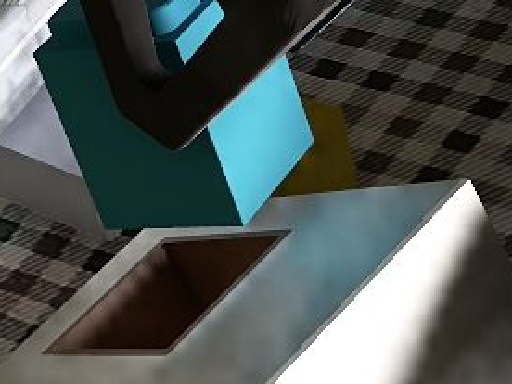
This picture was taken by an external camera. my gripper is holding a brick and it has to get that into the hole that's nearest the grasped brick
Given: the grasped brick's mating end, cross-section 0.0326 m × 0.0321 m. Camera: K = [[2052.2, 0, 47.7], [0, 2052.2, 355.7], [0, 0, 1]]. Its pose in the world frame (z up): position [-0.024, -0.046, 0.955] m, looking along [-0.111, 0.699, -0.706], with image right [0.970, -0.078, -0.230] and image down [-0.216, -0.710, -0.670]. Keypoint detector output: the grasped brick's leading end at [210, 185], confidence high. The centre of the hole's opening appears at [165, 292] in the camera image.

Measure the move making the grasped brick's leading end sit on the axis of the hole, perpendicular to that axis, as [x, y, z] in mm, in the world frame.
[-15.3, -14.5, 1.2]

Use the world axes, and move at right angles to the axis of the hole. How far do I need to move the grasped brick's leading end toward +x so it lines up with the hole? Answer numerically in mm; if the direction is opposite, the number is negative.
-15

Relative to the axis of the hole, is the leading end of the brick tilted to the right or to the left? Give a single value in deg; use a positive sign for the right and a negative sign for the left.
-9

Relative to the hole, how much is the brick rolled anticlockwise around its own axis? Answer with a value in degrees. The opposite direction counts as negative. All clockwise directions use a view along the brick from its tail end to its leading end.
+13

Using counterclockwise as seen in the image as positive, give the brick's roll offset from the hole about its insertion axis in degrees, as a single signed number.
13

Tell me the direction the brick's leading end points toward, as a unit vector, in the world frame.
[0.10, -0.28, -0.95]

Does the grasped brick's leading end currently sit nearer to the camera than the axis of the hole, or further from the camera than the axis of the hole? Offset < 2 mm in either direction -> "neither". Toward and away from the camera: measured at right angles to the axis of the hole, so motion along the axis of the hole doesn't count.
Further

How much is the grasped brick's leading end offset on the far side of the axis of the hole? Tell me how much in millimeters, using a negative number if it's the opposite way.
+12

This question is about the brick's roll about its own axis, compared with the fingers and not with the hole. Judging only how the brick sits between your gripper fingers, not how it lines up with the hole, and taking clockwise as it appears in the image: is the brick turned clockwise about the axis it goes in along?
No

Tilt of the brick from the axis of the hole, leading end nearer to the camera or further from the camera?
Further

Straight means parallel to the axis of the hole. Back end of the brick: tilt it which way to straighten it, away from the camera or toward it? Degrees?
Away from the camera, 6°

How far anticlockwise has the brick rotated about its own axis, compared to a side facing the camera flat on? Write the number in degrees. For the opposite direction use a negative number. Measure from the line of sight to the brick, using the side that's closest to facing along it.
-36

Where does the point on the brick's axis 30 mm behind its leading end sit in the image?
[161, 47]

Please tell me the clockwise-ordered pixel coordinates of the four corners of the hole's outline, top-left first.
[49, 350], [163, 243], [283, 233], [167, 349]

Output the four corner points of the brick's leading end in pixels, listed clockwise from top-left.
[178, 147], [316, 138], [244, 227], [103, 232]

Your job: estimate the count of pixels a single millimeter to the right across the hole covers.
5.3

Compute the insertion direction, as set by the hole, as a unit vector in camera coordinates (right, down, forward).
[0.49, 0.79, 0.36]

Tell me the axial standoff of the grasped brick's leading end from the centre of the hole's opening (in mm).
10 mm

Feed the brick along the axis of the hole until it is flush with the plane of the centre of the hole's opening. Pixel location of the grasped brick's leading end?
[234, 228]

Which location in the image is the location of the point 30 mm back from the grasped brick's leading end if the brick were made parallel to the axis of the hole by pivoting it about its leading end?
[136, 53]
